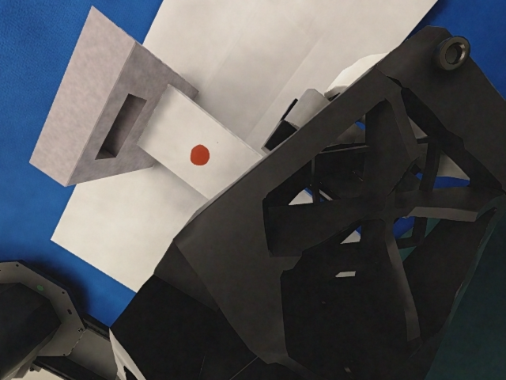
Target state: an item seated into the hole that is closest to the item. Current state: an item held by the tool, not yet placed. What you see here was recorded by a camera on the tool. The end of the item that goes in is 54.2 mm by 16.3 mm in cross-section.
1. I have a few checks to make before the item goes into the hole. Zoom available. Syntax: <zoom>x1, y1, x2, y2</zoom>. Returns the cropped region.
<zoom>60, 0, 290, 230</zoom>
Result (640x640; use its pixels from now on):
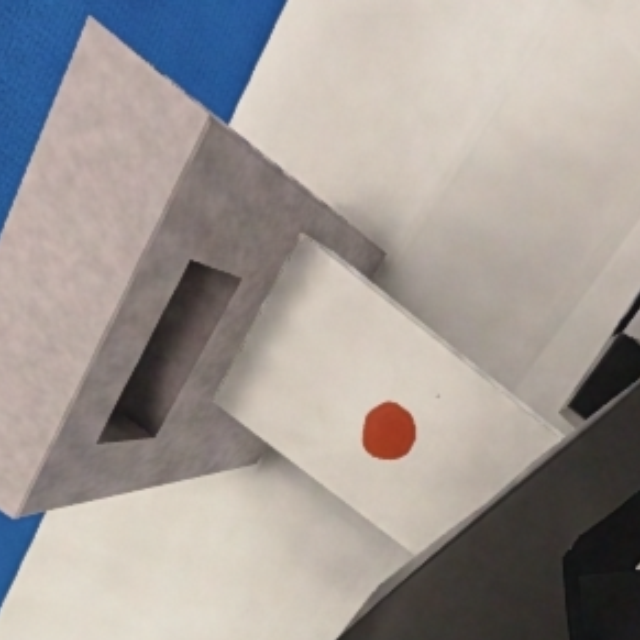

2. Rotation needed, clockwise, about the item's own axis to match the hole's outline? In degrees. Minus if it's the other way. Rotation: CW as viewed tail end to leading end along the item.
1

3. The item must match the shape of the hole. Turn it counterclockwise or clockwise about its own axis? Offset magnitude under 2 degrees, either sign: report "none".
none

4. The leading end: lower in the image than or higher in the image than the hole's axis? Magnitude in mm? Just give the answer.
Higher, 25.6 mm

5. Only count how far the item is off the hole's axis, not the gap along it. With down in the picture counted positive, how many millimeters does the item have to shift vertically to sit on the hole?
25.6 mm

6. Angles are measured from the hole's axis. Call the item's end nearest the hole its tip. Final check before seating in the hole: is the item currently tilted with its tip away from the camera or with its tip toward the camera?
It is tilted with its tip 4° away from the camera.

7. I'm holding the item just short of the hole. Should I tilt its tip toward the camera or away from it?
Toward the camera.

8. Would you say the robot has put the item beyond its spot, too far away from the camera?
Yes

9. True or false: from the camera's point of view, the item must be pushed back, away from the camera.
False

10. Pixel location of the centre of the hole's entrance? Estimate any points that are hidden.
[170, 359]

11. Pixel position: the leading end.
[272, 325]

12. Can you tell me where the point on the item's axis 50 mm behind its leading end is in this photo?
[408, 431]

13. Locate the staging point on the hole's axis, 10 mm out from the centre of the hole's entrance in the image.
[201, 382]

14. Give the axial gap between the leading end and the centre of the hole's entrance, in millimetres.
13.4 mm

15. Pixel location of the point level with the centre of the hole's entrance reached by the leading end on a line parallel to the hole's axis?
[233, 294]
